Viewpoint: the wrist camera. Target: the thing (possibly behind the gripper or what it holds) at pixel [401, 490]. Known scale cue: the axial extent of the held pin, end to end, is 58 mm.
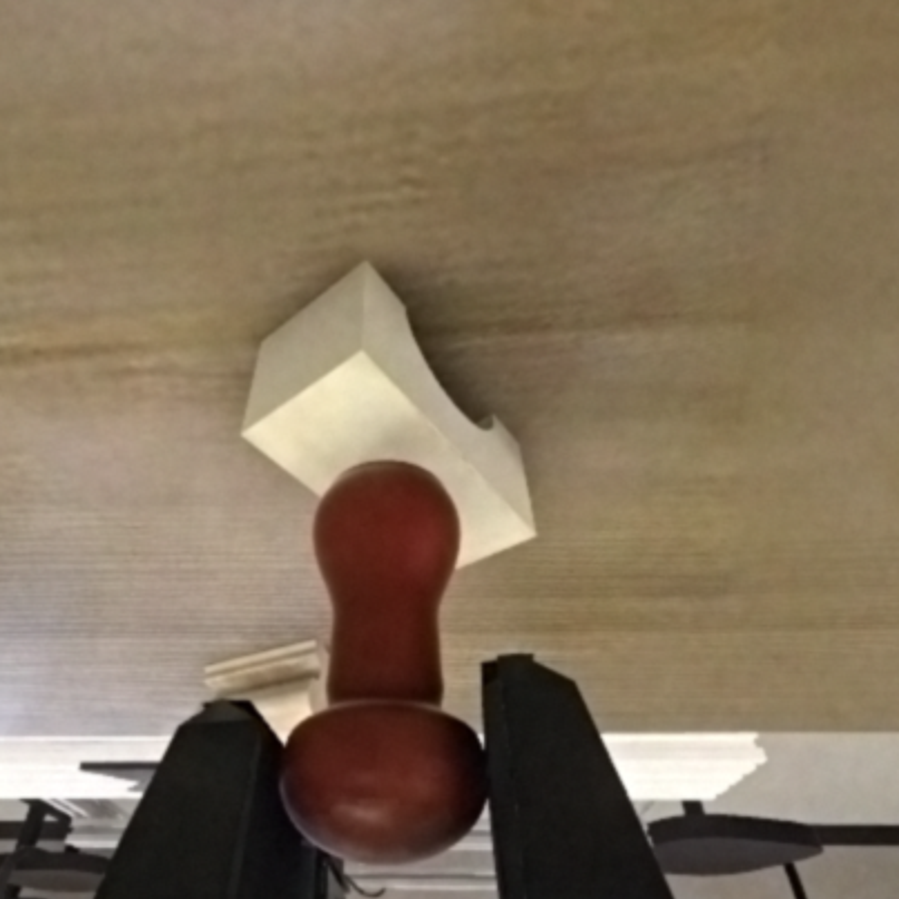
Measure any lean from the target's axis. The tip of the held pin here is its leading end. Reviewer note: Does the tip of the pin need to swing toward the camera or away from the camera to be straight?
The tip needs to swing 3° away from the camera.
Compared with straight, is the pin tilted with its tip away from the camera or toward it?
It's tilted with its tip toward the camera.
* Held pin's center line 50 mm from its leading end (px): (383, 793)
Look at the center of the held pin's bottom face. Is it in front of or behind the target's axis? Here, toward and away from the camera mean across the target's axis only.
In front
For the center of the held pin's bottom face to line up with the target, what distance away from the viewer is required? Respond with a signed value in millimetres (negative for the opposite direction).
+8
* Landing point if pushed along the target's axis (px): (387, 461)
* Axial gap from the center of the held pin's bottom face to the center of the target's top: 10 mm
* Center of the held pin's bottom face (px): (386, 499)
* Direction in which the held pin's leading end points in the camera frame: [0.02, -0.82, 0.58]
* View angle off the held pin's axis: 51°
